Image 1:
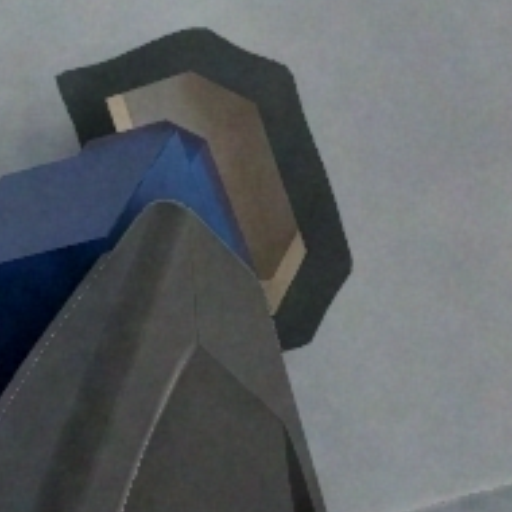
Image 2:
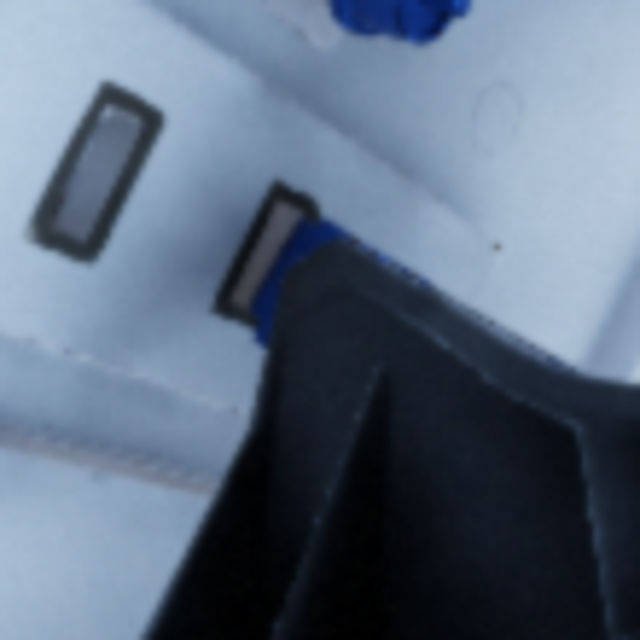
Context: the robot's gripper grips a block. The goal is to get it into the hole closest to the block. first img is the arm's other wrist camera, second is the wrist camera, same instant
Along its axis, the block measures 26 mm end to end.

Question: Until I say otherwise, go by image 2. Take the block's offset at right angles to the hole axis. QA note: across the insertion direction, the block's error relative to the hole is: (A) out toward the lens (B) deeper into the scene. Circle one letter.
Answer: A

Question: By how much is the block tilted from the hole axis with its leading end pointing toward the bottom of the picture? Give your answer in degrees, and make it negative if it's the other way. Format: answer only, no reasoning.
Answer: -7

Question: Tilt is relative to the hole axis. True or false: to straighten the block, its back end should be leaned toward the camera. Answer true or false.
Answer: false

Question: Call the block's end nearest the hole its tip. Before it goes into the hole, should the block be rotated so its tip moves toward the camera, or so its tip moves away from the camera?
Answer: It should be rotated so its tip moves toward the camera.
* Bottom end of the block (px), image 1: (183, 237)
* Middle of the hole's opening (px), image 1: (214, 202)
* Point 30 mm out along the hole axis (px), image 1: (203, 309)
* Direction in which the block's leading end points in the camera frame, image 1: [0.33, -0.31, 0.89]
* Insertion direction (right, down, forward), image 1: [0.15, -0.11, 0.98]
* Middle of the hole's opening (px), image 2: (274, 261)
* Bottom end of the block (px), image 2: (292, 271)
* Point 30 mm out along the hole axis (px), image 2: (399, 319)
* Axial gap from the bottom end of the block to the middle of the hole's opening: 7.3 mm
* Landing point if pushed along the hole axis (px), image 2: (264, 258)
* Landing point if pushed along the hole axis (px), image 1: (187, 215)

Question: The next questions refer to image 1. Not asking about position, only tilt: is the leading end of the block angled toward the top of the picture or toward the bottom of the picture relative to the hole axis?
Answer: Up

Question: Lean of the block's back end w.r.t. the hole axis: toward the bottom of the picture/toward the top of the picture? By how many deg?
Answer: Down, 12 degrees
